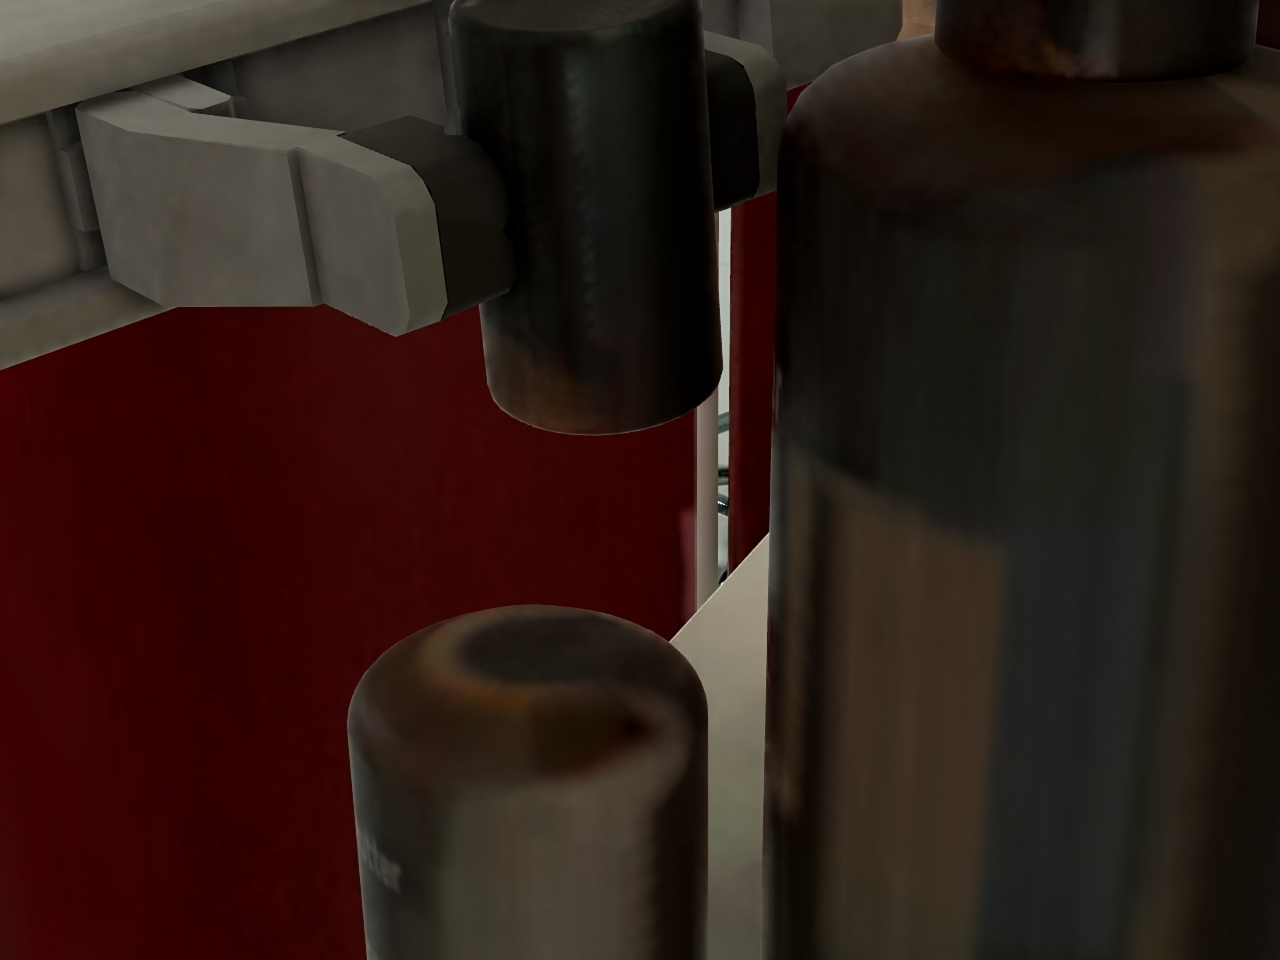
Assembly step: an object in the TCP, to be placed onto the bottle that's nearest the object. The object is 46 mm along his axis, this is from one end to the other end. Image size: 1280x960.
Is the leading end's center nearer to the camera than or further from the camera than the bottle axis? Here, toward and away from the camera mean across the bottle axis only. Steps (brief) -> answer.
Leading end at [606, 382], bottle at [527, 648]
Gap along the axis ≈ 30.1 mm
Pushed straight on, it lands at [609, 615]
Its miss has a component of 30.7 px further from the camera
Scale that way ≈ 3.83 px/mm
Offset = 30.7 / 3.83 = 8.0 mm
So: further
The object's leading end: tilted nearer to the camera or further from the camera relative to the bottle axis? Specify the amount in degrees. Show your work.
If it were straight, the object would be seen about 69° from end-on
It's seen about 62° from end-on
Its rear end leans 69 - 62 = 7° nearer to the camera, so its leading end points further from the camera
So: further, 7°
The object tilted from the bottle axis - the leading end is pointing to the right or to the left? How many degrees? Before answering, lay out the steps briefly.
Leading end at [606, 382]
30 mm back along its center line: [586, 139]
If it were straight, that would be at [602, 127]
The difference has a component of 17.0 px to the left
At about 9.13 px/mm, that's 17.0 / 9.13 = 1.9 mm
Its rear end leans asin(1.9 / 30) = 4° that way, so its leading end points to the right
So: right, 4°
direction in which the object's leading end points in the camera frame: [0.06, 0.86, 0.51]
